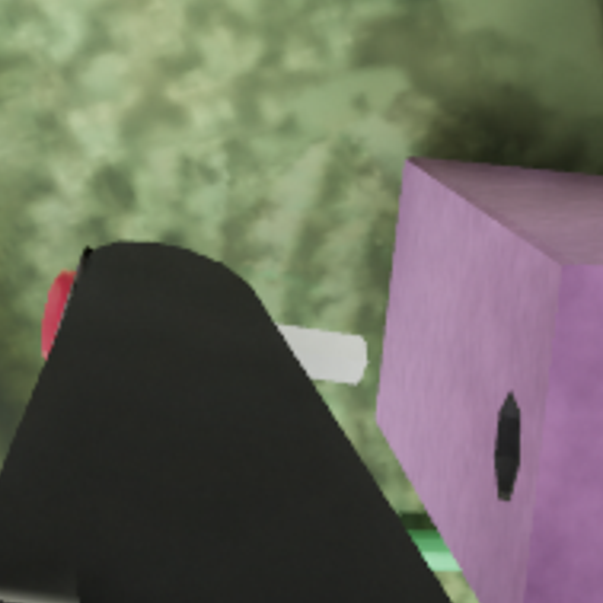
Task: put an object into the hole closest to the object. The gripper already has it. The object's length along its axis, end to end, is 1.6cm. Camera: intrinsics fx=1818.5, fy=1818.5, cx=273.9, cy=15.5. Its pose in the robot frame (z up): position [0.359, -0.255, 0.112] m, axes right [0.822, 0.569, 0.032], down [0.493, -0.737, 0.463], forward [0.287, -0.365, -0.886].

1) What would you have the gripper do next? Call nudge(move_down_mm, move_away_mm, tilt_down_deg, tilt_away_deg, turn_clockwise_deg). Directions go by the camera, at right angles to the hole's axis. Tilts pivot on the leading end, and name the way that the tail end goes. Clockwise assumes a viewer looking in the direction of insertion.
nudge(3.4, 2.3, 3, 12, 0)
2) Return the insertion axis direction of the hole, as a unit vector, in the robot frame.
[0.89, 0.45, 0.00]
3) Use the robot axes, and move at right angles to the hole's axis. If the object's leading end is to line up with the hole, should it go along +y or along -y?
-y
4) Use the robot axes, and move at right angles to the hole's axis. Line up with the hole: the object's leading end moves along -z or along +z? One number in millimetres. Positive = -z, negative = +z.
-0.4
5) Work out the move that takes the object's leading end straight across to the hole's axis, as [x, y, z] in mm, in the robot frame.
[1.9, -3.7, 0.4]
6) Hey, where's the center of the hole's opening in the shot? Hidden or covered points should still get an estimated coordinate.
[507, 447]
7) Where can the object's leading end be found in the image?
[360, 362]
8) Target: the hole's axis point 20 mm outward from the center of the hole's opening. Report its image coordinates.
[108, 412]
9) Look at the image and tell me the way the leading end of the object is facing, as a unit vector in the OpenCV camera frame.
[0.94, 0.19, 0.28]
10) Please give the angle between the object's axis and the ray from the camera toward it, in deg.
69.5
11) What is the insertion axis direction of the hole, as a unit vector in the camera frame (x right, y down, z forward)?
[0.99, 0.11, 0.09]
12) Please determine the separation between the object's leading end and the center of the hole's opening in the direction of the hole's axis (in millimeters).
8.1
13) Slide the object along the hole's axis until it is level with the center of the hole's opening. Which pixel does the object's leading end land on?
[522, 377]
